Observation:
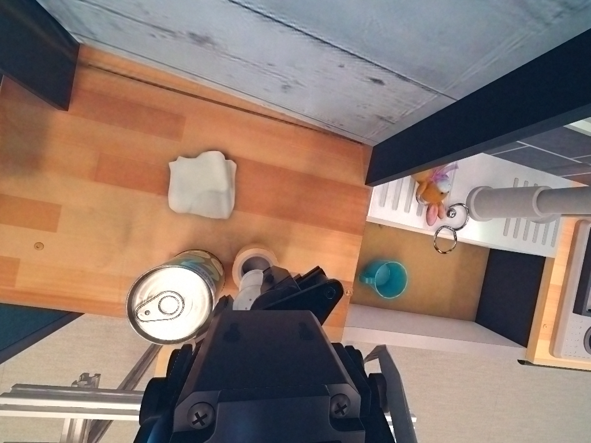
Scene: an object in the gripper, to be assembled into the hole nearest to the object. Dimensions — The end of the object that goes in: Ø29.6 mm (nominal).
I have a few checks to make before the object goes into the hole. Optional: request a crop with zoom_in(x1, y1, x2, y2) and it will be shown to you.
zoom_in(210, 230, 310, 330)
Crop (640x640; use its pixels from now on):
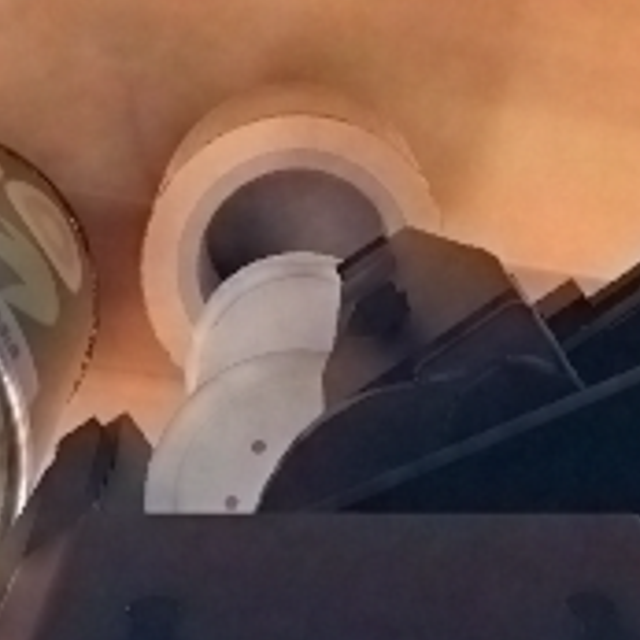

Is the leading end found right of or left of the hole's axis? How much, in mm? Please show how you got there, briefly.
Leading end at (297, 358), hole at (296, 263)
Gap along the axis ≈ 29.8 mm
Pushed straight in, it lands at (295, 298)
Its miss has a component of 1.2 px left
Scale that way ≈ 6.43 px/mm
Offset = 1.2 / 6.43 = 0.2 mm
=> 0.2 mm left

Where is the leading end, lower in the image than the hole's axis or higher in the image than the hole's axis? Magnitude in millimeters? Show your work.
Leading end at (297, 358), hole at (296, 263)
Gap along the axis ≈ 29.8 mm
Pushed straight in, it lands at (295, 298)
Its miss has a component of 34.5 px down in the image
Scale that way ≈ 6.27 px/mm
Offset = 34.5 / 6.27 = 5.5 mm
=> 5.5 mm lower

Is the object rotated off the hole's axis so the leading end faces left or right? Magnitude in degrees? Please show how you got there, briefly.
Leading end at (297, 358)
30 mm back along its center line: (295, 430)
If it were straight, that would be at (300, 438)
The difference has a component of 5.4 px left
At about 8.61 px/mm, that's 5.4 / 8.61 = 0.6 mm
Its tail end leans asin(0.6 / 30) = 1° that way, so its leading end points right
=> 1° right

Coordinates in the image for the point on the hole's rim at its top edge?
(295, 167)

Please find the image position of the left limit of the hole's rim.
(196, 268)

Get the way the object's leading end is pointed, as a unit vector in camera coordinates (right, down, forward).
[-0.16, -0.01, 0.99]
